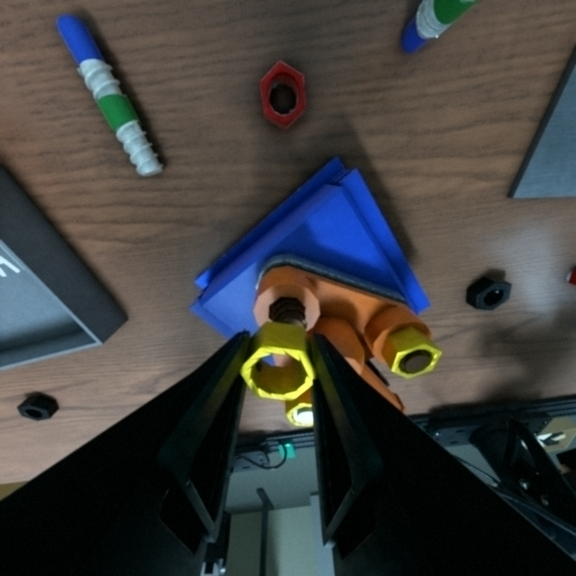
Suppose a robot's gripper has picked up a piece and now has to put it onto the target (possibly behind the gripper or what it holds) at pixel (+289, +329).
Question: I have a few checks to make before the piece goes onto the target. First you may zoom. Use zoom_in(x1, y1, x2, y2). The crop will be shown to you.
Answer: zoom_in(220, 270, 340, 390)
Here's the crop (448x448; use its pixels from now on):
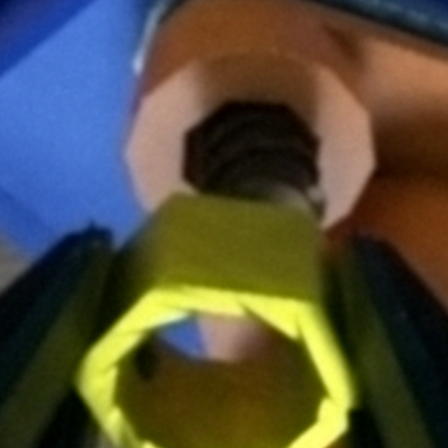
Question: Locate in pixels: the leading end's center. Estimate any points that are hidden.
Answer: (225, 292)
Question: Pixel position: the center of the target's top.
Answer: (261, 222)
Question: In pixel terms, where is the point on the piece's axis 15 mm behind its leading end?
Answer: (219, 386)
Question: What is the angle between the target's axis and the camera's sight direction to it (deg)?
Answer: 41 degrees
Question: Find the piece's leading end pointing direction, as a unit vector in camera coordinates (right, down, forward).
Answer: [0.01, -0.42, 0.91]
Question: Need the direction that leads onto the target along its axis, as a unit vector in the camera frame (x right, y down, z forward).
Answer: [-0.05, -0.48, 0.88]
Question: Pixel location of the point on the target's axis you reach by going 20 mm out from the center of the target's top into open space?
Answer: (269, 326)
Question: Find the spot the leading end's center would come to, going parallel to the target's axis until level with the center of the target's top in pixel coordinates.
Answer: (224, 210)
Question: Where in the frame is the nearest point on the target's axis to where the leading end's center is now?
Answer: (268, 305)
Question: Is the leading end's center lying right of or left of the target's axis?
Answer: Left
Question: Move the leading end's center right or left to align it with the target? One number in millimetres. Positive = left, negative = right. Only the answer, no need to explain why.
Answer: -5.4
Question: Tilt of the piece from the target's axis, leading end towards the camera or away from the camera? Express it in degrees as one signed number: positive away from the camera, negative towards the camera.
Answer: 4
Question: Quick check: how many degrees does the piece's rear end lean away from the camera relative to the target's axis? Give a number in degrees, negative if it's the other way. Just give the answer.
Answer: -4
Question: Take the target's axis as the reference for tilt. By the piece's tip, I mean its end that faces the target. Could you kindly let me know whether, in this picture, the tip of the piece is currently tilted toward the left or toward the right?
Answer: The tip is tilted toward the right.
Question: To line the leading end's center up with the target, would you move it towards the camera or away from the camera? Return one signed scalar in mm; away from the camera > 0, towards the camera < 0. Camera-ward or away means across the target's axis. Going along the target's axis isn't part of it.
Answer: 2.7
